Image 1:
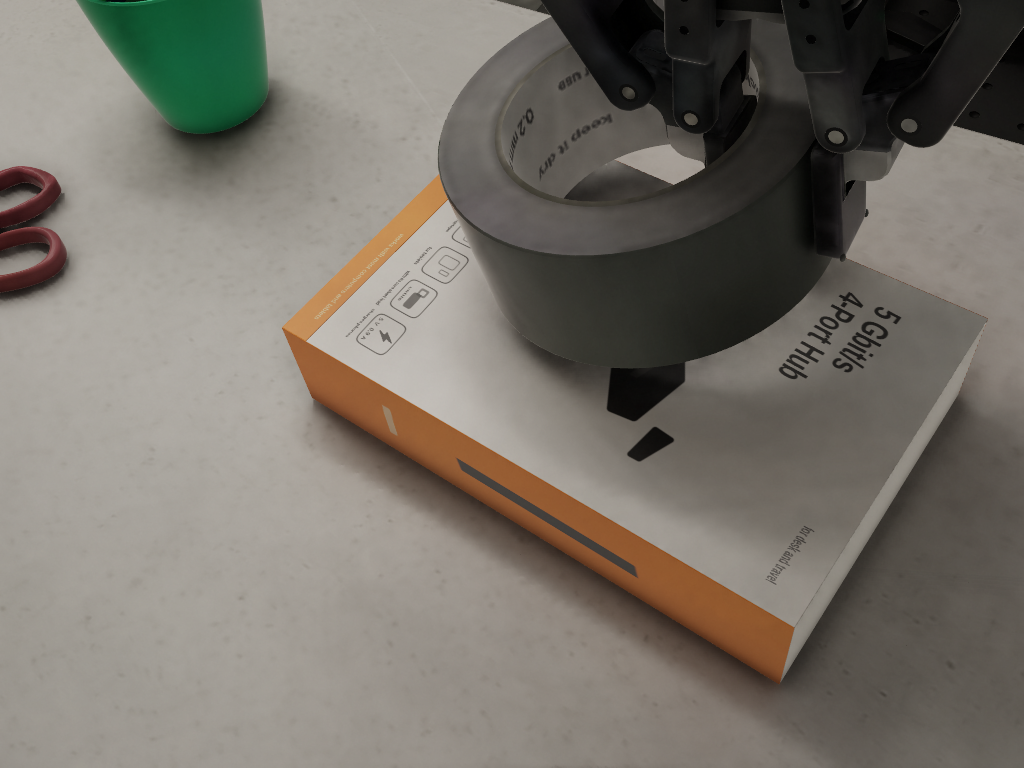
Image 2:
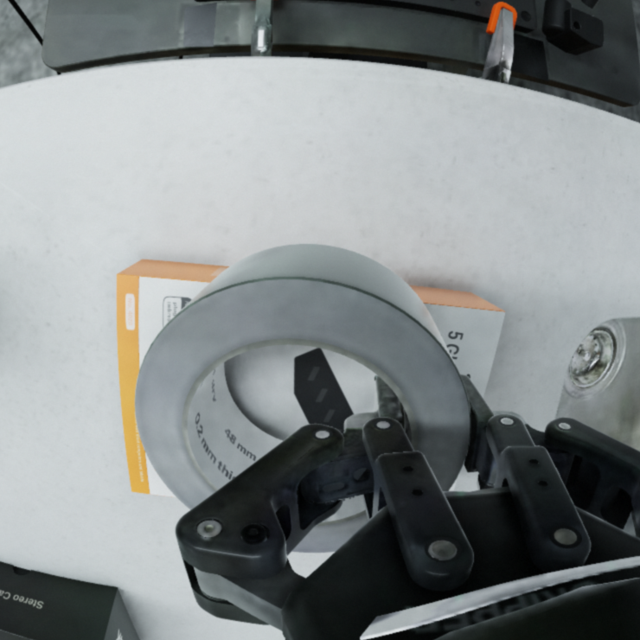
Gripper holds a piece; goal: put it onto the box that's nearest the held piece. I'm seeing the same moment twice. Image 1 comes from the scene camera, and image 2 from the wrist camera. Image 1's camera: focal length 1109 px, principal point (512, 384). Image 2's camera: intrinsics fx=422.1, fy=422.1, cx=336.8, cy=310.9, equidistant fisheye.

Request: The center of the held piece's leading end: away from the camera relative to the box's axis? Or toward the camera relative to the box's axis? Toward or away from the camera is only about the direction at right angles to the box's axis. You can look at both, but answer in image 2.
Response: toward
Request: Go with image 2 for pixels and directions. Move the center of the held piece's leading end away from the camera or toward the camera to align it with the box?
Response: away
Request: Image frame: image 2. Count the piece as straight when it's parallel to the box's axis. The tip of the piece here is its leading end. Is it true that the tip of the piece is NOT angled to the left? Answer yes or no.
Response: yes
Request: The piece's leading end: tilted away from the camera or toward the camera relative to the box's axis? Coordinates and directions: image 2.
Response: toward
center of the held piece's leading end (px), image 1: (657, 225)
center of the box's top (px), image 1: (621, 323)
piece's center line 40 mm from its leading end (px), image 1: (632, 132)
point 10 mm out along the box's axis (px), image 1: (621, 303)
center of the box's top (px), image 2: (308, 413)
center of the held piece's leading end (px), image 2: (309, 376)
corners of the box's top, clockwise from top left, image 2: (115, 273), (506, 310), (450, 501), (130, 492)
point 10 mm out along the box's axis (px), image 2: (310, 424)
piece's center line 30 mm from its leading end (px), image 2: (302, 415)
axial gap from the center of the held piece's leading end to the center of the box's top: 17.6 mm
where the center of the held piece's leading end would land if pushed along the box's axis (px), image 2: (305, 361)
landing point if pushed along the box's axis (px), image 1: (657, 261)
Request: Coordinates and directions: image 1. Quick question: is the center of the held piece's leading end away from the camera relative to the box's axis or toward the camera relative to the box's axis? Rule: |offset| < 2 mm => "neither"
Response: away
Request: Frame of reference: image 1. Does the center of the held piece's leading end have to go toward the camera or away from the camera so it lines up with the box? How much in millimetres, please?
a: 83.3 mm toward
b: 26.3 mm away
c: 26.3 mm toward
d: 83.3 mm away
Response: c
